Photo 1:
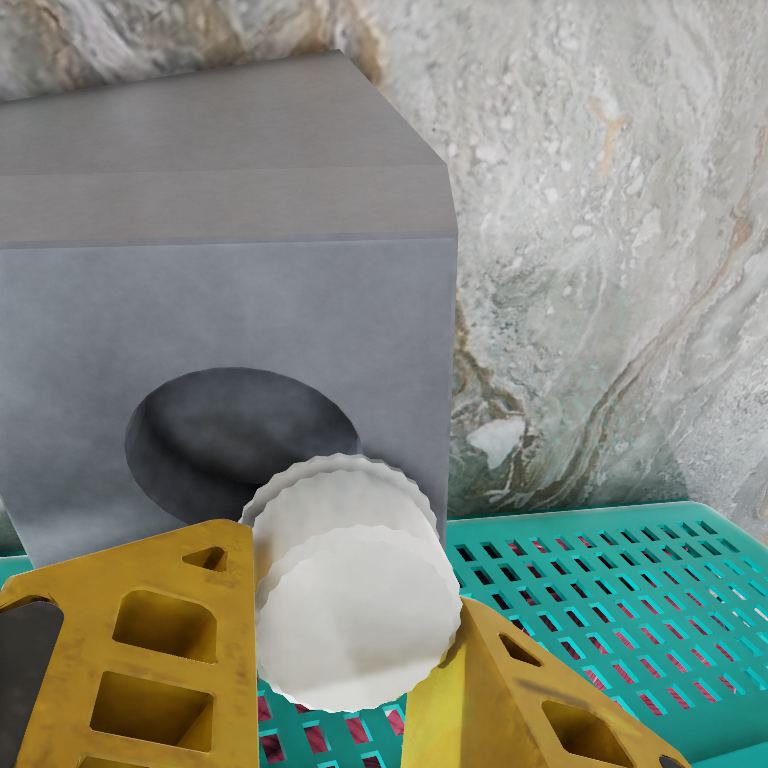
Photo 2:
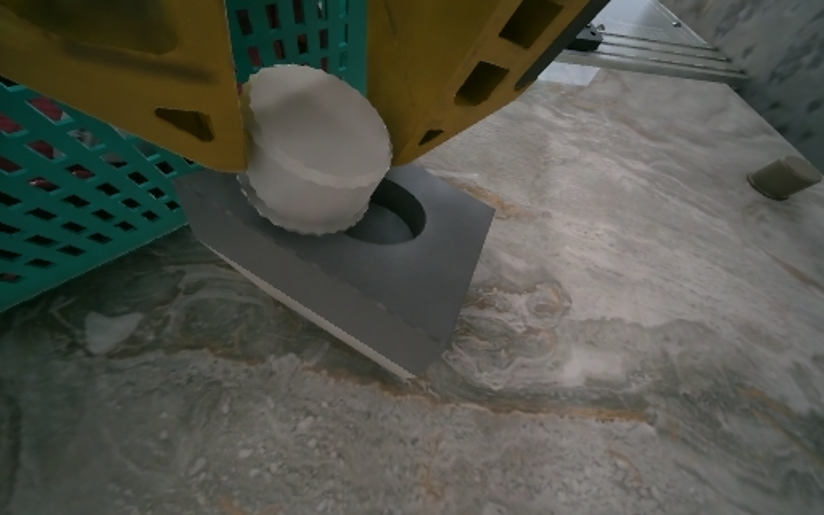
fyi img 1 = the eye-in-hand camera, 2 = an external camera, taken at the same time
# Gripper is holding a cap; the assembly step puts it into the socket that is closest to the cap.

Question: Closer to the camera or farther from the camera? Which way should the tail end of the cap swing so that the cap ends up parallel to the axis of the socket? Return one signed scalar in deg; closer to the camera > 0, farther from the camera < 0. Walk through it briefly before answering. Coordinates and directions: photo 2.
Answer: If it were straight, the cap would be seen about 57° from end-on
It's seen about 37° from end-on
Its tail end leans 57 - 37 = 20° closer to the camera, so its leading end points farther from the camera
Answer: -20
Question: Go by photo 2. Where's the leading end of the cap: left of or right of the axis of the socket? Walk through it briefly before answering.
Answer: Leading end at (311, 180), socket at (373, 203)
Gap along the axis ≈ 6.5 mm
Pushed straight in, it lands at (310, 200)
Its miss has a component of 62.8 px left
Scale that way ≈ 3.42 px/mm
Offset = 62.8 / 3.42 = 18.4 mm
Answer: Left
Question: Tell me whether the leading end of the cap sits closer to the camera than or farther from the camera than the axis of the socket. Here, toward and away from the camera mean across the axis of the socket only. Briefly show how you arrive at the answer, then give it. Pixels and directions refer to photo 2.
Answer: Photo 2: leading end at (311, 180), socket at (373, 203)
Photo 1: leading end at (336, 548), socket at (245, 460)
Let g be the gap along the axis, d the offset away from photo 2's camera, and s the offset to the right in photo 2
s ≈ -18.3 mm
In photo 2 it looks 1.2 mm out along the axis: 0.82 g + 0.57 d + 0.08 s = 1.2
In photo 1 it looks 16.4 mm across the axis (right is positive): -0.7 d - 0.71 s = 16.4
Solving: g = 6.6 mm, d = -4.9 mm
Answer: Closer
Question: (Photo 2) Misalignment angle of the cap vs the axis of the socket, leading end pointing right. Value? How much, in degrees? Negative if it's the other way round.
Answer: -11
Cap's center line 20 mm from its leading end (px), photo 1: (356, 624)
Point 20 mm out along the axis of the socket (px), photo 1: (226, 565)
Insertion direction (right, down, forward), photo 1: [-0.01, -0.63, 0.78]
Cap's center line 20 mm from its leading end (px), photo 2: (327, 123)
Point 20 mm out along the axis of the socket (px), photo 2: (389, 143)
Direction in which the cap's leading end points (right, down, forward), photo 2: [-0.50, 0.33, 0.80]
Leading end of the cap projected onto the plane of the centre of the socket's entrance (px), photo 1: (337, 517)
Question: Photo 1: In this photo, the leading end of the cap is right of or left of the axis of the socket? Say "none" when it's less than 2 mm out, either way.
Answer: Right
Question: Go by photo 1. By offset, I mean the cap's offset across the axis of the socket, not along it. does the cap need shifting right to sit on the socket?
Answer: no
